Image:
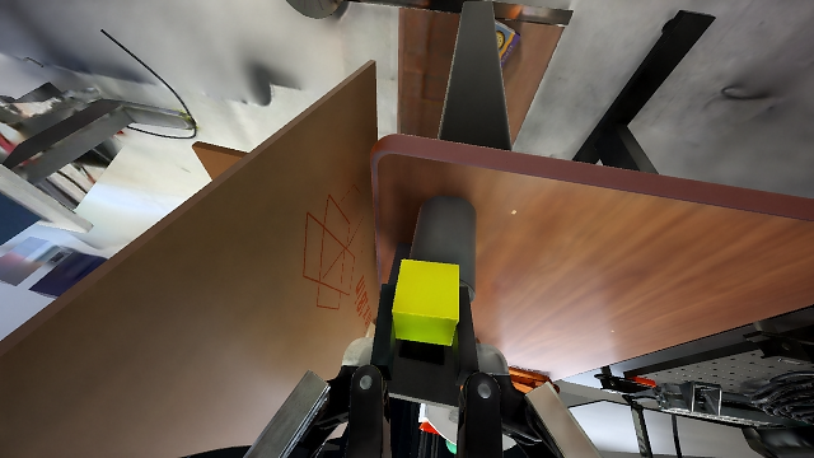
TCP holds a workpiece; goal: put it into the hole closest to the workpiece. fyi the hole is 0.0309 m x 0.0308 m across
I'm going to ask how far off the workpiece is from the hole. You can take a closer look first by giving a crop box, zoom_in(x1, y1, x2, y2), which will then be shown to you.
zoom_in(360, 250, 510, 400)
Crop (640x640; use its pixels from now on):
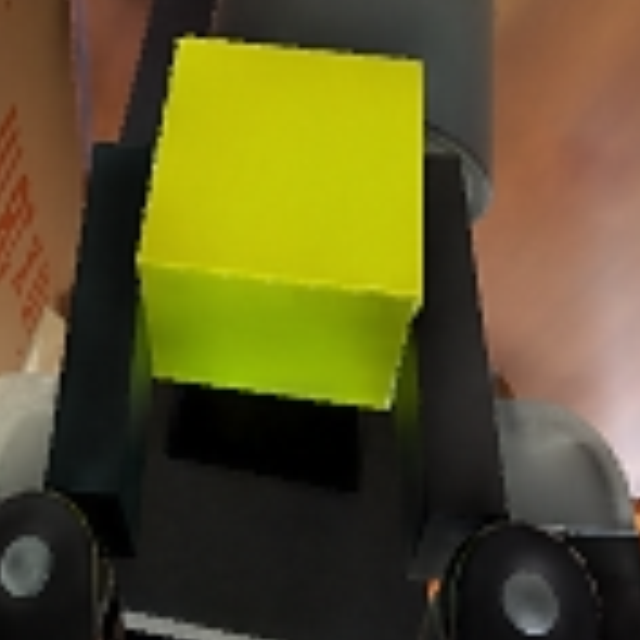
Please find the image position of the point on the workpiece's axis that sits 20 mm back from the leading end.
(285, 201)
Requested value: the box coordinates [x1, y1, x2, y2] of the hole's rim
[161, 262, 375, 493]
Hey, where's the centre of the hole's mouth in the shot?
(272, 370)
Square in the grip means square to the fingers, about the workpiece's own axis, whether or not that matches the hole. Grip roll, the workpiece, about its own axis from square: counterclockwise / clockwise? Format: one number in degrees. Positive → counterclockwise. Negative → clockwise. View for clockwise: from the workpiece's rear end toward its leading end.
-5
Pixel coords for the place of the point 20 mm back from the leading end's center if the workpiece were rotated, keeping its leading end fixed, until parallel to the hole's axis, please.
(285, 215)
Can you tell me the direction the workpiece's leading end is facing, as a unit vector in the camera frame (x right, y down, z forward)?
[0.02, 0.69, 0.72]
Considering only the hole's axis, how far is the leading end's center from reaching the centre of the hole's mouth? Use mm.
Hard to tell at this size: probably 44 to 64 mm. A closer look would settle it.
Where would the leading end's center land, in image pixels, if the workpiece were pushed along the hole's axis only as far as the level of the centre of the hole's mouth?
(270, 388)
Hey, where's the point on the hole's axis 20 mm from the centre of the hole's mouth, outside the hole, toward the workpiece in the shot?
(276, 330)
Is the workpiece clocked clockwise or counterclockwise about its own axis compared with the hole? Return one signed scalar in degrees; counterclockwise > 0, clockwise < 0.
+2
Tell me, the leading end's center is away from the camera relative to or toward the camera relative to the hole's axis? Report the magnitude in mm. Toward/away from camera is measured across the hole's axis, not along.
2.8 mm toward
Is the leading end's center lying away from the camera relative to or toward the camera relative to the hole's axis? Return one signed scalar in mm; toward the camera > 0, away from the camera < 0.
+2.8
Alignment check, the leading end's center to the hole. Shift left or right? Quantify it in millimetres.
0.2 mm right
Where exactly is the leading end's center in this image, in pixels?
(279, 279)
